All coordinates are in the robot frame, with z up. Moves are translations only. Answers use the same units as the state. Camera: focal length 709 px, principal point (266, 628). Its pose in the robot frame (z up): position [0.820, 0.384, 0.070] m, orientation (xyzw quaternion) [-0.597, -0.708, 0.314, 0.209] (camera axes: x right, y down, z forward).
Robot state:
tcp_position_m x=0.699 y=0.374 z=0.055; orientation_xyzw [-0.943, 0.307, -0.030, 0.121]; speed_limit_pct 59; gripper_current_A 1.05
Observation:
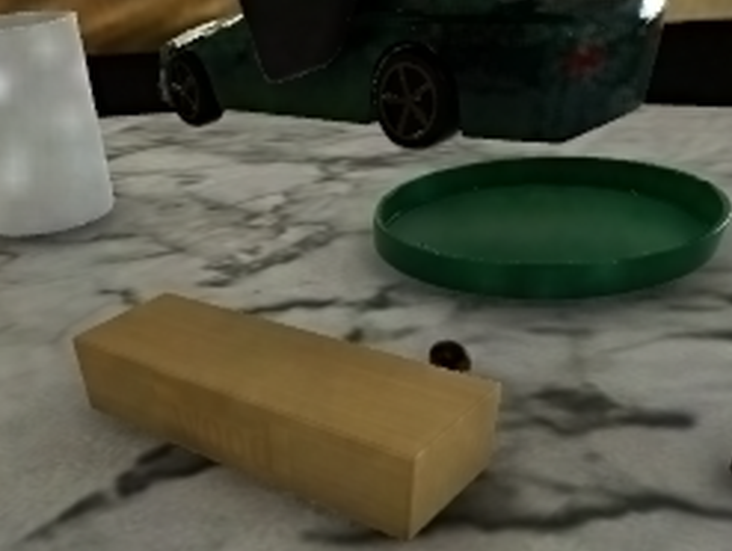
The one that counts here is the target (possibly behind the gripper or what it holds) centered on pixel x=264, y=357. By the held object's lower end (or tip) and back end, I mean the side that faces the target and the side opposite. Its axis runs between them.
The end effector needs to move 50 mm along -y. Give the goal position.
x=0.699 y=0.324 z=0.055
